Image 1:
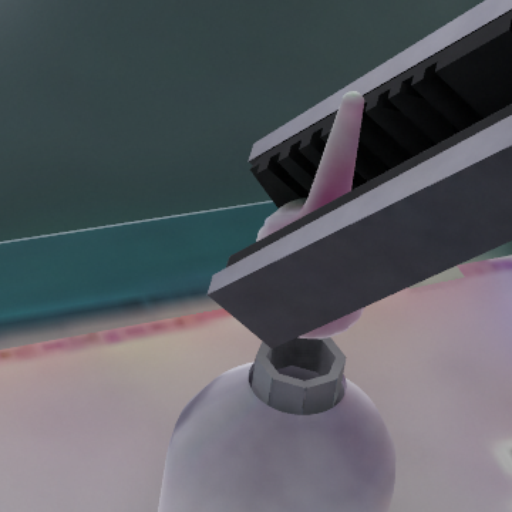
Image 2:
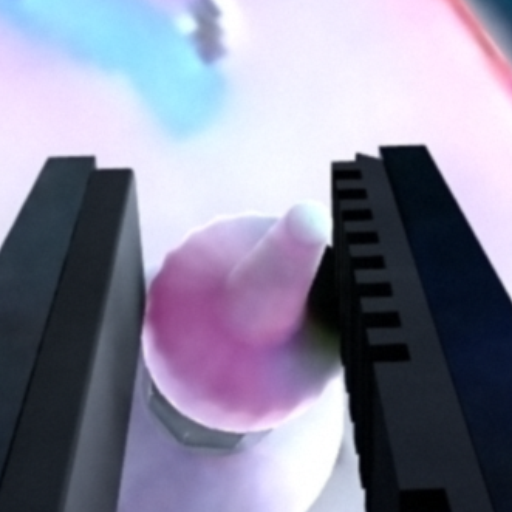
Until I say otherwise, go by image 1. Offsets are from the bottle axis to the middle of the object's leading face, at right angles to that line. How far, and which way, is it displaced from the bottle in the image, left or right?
0.8 mm left
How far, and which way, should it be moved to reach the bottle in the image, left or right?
0.8 mm right
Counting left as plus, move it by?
-0.8 mm
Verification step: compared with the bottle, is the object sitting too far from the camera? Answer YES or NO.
YES
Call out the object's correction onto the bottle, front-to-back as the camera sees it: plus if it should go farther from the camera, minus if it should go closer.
-0.8 mm
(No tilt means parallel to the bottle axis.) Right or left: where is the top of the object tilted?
right
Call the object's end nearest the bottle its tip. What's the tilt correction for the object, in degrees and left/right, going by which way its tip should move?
3° right
